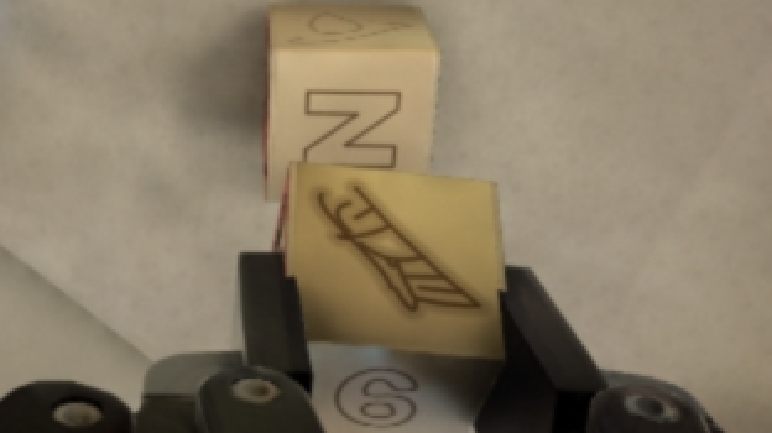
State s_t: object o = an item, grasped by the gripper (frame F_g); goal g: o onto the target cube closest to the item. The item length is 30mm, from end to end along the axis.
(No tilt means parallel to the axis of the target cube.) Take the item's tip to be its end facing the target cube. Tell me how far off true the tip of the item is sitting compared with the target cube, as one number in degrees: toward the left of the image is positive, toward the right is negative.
-10°
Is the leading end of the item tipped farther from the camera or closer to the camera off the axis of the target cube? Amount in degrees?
Closer, 26 deg
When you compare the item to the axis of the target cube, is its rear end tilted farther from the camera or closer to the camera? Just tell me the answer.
Farther
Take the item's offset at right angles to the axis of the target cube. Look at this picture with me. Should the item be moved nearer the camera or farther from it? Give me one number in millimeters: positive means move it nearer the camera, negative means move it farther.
+2 mm
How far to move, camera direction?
2 mm toward the camera.
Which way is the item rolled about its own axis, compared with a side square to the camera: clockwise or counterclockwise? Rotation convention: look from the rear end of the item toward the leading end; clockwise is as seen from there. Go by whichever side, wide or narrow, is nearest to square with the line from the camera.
Clockwise
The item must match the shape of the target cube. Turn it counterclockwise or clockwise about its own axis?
Counterclockwise
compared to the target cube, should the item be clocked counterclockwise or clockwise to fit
counterclockwise
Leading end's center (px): (374, 229)
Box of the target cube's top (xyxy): [265, 47, 442, 207]
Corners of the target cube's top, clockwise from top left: (270, 47), (442, 51), (427, 207), (265, 204)
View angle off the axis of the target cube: 22 deg
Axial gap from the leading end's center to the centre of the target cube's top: 35 mm
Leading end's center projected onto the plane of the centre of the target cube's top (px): (354, 141)
